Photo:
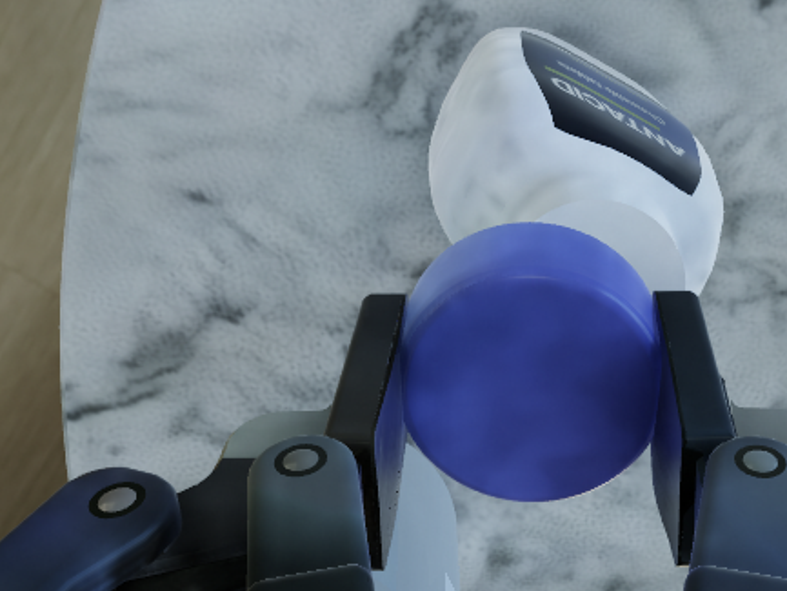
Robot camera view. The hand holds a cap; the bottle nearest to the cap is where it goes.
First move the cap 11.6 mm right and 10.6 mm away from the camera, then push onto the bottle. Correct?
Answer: Not yet. Swing the cap's tail end 2° right and 4° toward the camera, pivoting on its leading end. Then make that move, and slide it straight on.
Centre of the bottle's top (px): (594, 287)
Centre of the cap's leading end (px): (532, 339)
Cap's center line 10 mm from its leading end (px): (531, 374)
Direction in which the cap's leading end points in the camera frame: [-0.01, -0.40, 0.92]
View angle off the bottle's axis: 24°
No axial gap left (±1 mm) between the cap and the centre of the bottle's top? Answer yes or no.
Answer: No
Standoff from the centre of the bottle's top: 40.6 mm
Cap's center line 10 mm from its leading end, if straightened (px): (533, 370)
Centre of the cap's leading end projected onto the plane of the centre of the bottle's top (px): (527, 243)
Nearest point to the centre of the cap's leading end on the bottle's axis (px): (614, 391)
